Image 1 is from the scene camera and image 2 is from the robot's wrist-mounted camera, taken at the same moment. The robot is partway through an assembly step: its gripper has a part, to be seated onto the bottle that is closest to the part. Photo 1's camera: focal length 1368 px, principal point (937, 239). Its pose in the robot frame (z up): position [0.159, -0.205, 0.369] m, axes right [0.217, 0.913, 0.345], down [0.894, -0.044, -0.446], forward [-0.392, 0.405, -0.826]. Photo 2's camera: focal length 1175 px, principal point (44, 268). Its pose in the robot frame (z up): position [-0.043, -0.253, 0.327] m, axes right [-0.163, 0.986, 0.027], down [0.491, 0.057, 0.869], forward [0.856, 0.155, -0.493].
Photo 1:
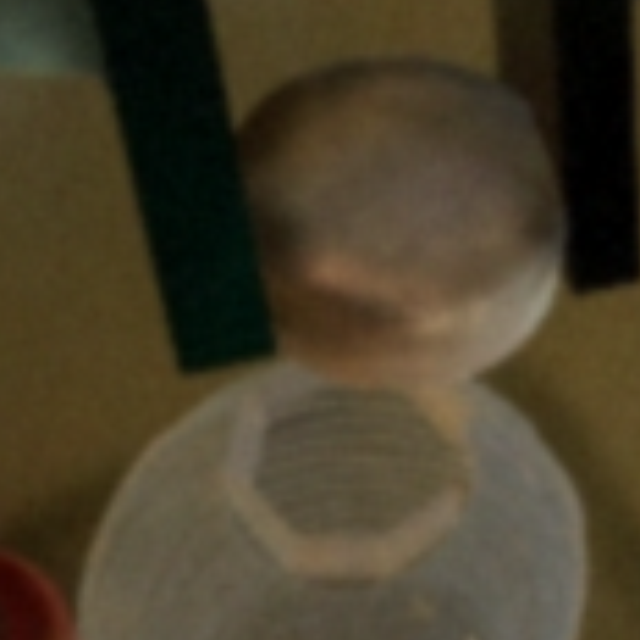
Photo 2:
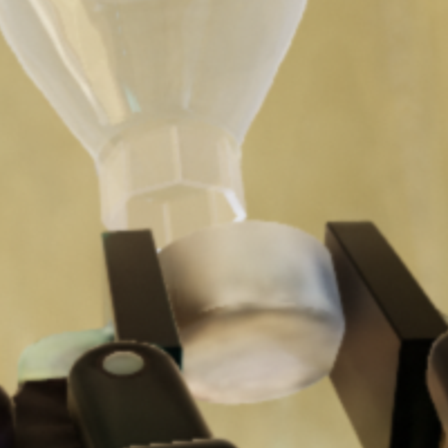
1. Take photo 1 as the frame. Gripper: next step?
Tilt the part's back end 6° toward the camera, pivoting on its leading end. Shift the part 4.0 mm left and 12.0 mm toward the camera. Then guide it straight on.
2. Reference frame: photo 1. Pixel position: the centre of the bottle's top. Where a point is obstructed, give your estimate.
(353, 443)
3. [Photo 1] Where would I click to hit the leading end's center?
(401, 260)
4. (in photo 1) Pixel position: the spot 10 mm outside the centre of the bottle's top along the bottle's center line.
(352, 408)
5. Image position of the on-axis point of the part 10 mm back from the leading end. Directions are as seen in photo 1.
(401, 200)
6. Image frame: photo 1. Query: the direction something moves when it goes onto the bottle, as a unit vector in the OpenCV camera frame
[-0.35, 0.45, 0.83]
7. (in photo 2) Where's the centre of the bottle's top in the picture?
(173, 219)
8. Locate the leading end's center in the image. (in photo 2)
(235, 275)
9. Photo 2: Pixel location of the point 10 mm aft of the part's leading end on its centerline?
(244, 333)
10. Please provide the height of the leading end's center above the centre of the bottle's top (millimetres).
16.6 mm
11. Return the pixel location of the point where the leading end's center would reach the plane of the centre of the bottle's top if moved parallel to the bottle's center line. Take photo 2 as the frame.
(223, 180)
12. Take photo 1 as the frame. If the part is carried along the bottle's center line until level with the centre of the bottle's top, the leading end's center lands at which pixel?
(398, 330)
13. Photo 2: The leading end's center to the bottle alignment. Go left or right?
Left
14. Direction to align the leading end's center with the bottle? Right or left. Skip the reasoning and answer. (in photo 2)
Left
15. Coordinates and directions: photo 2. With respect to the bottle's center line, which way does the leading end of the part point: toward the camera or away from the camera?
Away
